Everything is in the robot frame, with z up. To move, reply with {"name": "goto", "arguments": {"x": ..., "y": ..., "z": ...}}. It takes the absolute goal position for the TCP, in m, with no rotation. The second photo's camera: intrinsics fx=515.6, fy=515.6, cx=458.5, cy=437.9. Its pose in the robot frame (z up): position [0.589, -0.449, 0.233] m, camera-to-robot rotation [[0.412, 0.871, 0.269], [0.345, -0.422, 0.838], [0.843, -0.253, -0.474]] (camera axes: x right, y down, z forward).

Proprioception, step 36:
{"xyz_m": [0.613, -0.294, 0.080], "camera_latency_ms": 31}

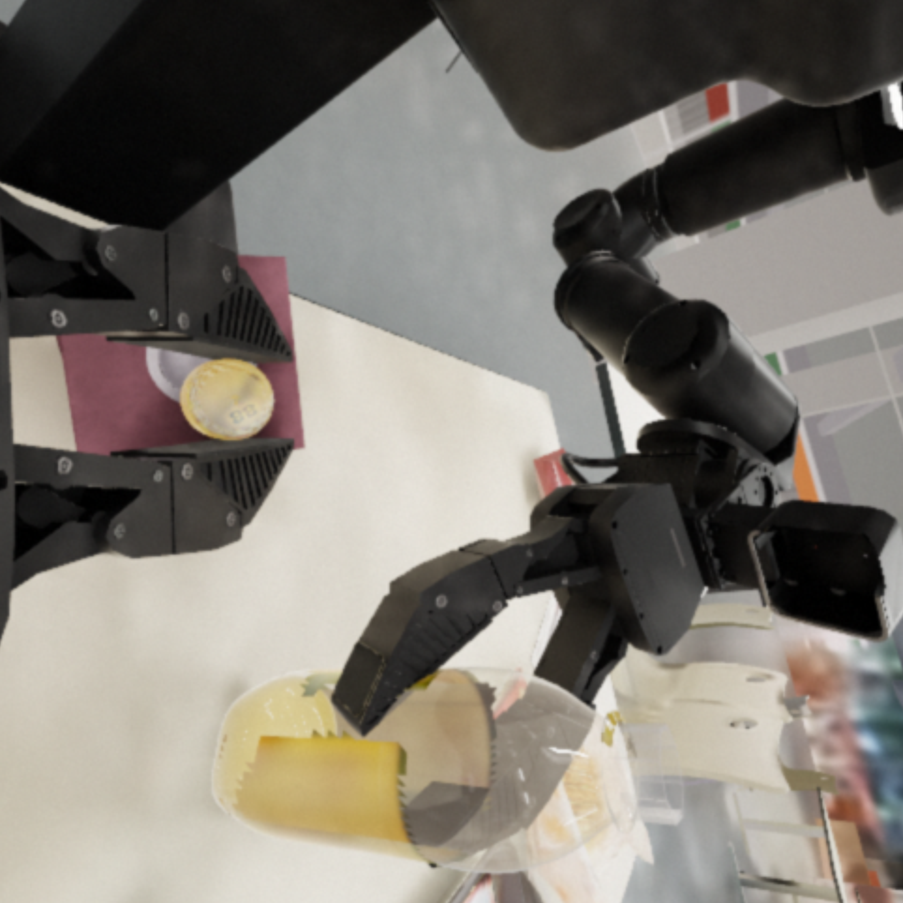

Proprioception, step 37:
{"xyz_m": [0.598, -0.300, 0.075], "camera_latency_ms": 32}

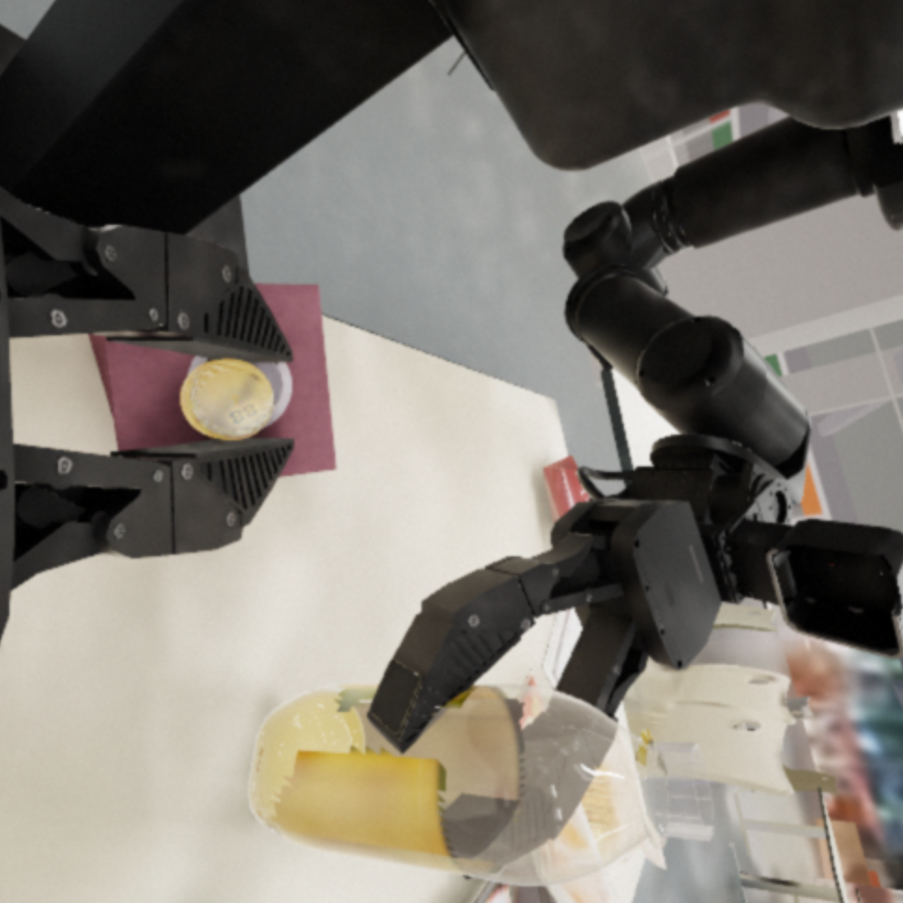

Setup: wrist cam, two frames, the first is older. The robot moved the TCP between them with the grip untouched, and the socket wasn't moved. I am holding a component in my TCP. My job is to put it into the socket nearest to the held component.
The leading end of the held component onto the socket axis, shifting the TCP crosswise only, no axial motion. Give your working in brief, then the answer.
Now at [0.598, -0.300, 0.075]
Move by [-0.002, 0.007, 0.006]
x: 0.598 - 0.002 = 0.596
y: -0.300 + 0.007 = -0.293
z: 0.075 + 0.006 = 0.081
Answer: {"name": "goto", "arguments": {"x": 0.596, "y": -0.293, "z": 0.081}}
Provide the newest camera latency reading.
32 ms
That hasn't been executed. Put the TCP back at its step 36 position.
{"name": "goto", "arguments": {"x": 0.613, "y": -0.294, "z": 0.080}}
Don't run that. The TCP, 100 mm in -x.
{"name": "goto", "arguments": {"x": 0.498, "y": -0.300, "z": 0.075}}
